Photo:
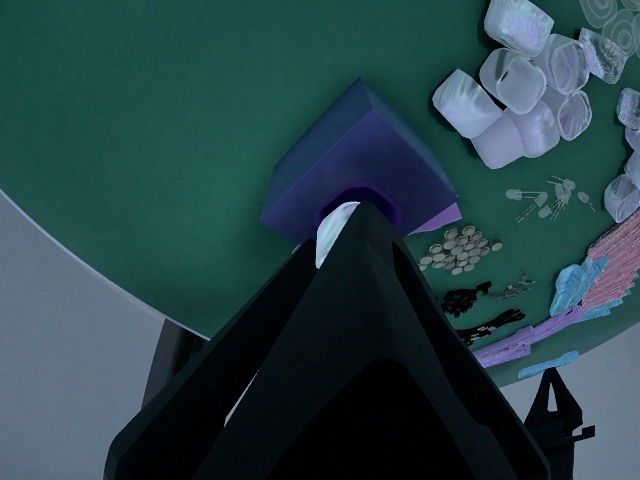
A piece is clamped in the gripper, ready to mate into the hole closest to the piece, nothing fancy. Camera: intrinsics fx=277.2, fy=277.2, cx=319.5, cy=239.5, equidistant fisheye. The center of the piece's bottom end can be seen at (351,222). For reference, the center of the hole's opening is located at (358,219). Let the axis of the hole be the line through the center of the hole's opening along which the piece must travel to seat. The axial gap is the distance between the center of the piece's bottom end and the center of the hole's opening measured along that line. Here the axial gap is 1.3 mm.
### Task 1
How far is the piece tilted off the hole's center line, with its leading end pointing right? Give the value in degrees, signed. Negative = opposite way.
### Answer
0
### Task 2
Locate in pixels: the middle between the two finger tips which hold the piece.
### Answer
(348,234)
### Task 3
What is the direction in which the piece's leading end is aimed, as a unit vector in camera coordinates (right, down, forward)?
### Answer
[0.01, -0.73, 0.68]
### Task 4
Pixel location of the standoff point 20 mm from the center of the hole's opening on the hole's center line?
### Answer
(363,268)
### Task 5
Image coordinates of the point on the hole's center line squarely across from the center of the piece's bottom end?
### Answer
(358,221)
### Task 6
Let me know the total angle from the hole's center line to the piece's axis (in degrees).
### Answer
0°
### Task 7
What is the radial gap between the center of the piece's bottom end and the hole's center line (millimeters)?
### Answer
2.2 mm
